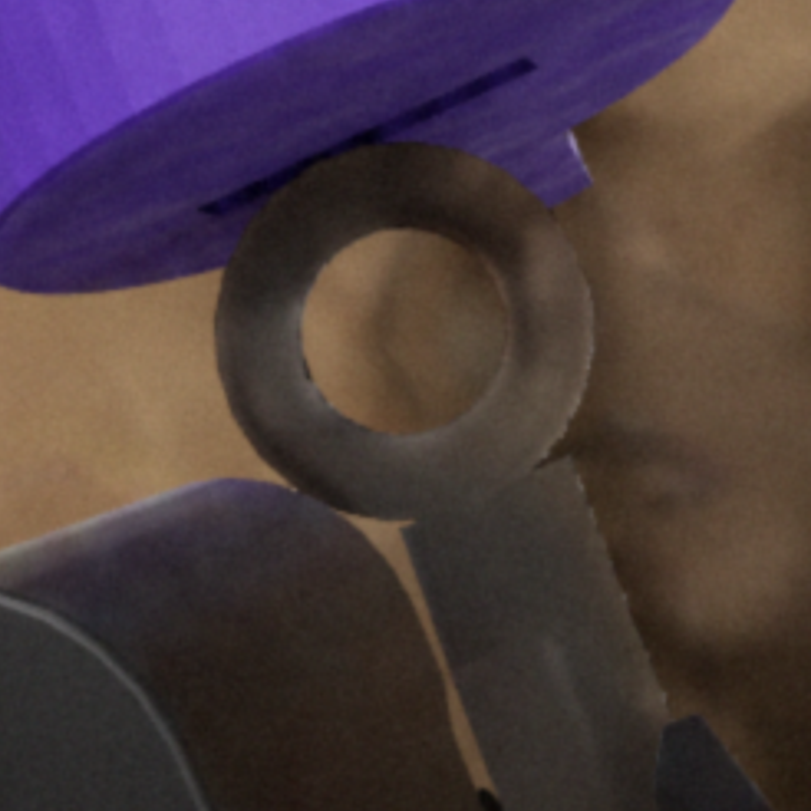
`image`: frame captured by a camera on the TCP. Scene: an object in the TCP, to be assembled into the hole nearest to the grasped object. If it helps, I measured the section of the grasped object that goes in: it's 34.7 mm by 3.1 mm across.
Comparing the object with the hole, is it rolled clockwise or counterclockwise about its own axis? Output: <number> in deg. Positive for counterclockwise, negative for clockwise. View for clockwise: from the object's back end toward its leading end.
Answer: -9
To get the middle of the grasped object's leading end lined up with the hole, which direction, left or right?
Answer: Right
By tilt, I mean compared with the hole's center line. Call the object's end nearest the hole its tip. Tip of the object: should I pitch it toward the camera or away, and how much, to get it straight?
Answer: Away, 2°
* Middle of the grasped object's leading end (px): [335, 157]
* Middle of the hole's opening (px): [365, 139]
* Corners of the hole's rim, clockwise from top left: [194, 210], [524, 56], [539, 67], [219, 215]
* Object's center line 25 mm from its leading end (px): [420, 378]
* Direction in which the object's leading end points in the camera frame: [-0.35, -0.93, 0.14]
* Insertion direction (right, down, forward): [-0.35, -0.92, 0.17]
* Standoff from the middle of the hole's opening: 1 mm
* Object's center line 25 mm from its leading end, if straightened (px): [421, 377]
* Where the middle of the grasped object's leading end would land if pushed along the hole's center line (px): [332, 151]
